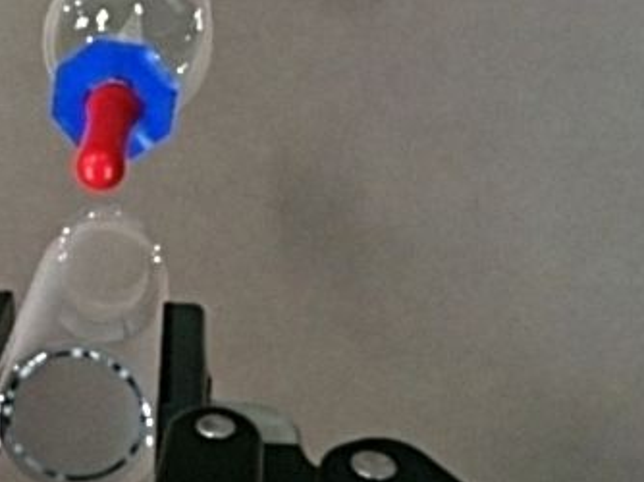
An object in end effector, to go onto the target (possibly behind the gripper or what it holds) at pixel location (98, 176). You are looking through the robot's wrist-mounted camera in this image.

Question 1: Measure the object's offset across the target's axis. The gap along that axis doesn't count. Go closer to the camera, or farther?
Closer.

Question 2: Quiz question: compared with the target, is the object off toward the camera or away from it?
Away from it

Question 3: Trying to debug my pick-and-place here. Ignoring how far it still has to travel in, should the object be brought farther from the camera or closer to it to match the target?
Closer

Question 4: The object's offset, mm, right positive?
6 mm

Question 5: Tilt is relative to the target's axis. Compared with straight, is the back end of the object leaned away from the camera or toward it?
Toward the camera

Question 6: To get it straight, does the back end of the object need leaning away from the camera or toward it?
Away from the camera
